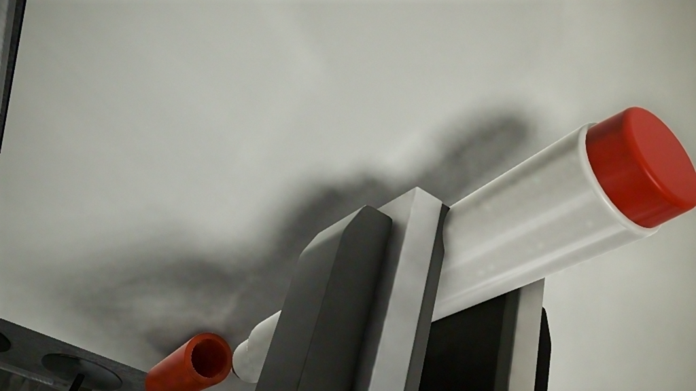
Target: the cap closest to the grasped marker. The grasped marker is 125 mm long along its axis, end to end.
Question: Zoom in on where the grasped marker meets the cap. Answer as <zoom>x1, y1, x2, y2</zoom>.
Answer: <zoom>140, 231, 300, 391</zoom>
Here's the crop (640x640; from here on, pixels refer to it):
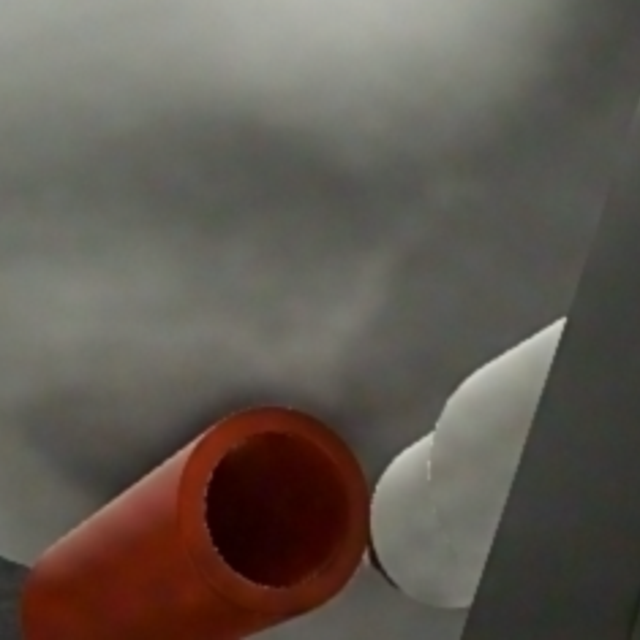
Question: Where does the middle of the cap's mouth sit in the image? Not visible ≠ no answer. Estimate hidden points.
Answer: [280, 507]
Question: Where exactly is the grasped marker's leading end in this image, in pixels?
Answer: [376, 558]
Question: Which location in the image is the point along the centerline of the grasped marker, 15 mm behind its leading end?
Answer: [465, 513]
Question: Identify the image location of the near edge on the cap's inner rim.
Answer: [214, 540]
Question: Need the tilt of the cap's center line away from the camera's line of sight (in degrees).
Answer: 29
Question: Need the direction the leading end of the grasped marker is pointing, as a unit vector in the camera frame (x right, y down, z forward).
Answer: [-0.54, 0.43, 0.73]
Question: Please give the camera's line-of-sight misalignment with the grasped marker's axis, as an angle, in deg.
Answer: 24
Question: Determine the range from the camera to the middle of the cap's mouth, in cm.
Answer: 18.1 cm
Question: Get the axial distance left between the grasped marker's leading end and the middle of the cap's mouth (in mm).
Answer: 19.4
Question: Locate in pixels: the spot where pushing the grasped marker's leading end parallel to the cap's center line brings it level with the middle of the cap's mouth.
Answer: [252, 618]
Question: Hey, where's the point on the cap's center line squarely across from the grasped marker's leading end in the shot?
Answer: [401, 440]
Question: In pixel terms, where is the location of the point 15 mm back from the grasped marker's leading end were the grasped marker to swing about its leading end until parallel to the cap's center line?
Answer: [487, 503]
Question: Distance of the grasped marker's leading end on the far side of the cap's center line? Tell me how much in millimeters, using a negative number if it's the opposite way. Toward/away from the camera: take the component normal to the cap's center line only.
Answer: -5.8
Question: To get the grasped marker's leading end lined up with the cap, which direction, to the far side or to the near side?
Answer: far side
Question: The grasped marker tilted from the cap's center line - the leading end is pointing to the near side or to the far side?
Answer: far side
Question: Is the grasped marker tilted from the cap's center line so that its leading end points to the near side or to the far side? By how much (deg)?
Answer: 7 degrees to the far side
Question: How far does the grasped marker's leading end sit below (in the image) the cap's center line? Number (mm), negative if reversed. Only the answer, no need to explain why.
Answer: +6.5
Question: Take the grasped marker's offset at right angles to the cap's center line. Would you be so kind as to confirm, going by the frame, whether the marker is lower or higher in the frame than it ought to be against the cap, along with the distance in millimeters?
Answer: Lower, 6.5 mm
